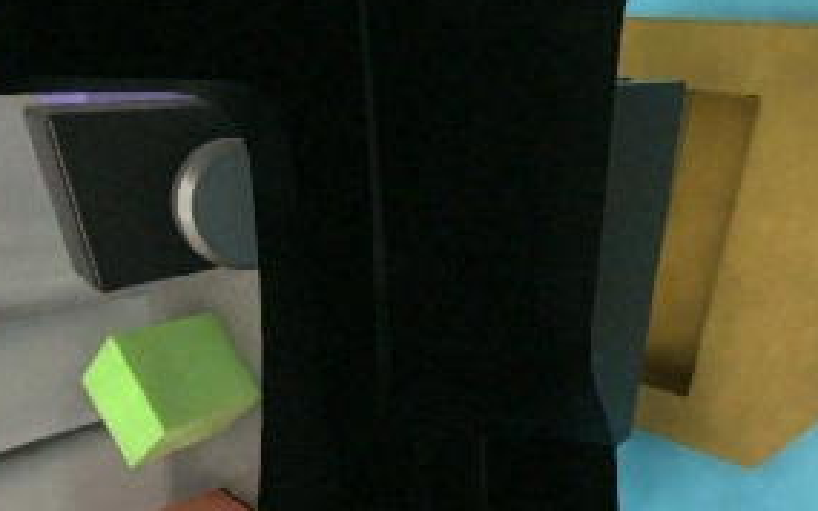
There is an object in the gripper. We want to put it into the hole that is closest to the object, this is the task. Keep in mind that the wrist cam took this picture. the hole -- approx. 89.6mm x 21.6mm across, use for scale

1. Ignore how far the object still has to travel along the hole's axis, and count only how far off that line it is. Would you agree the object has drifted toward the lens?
Yes
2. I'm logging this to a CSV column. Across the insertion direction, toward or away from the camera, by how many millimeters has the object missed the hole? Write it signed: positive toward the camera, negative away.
2
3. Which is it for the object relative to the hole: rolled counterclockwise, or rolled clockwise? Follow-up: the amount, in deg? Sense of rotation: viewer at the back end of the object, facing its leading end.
0°
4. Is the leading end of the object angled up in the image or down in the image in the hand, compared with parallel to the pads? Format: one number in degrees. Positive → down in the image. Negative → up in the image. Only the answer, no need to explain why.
0
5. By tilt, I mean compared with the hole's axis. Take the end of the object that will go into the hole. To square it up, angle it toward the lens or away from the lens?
Away from the lens
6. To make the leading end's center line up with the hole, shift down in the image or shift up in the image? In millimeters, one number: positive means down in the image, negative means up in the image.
1
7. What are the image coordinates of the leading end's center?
(626, 276)
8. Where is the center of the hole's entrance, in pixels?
(685, 254)
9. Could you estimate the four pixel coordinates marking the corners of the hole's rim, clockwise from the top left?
(682, 88), (761, 95), (687, 398), (625, 378)
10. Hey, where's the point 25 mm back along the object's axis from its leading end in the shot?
(559, 304)
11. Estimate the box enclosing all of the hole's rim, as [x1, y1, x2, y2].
[625, 88, 761, 398]
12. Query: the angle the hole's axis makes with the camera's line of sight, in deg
19
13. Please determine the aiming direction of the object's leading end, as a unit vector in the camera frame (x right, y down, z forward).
[0.69, -0.33, 0.65]
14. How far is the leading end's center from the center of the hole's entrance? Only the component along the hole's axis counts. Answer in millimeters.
Can't tell exactly from this far: about 46 to 67 mm. A closer look would help.
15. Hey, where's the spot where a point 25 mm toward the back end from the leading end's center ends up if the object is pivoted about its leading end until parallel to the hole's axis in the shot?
(579, 297)
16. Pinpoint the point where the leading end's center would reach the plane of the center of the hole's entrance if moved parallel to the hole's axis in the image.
(689, 248)
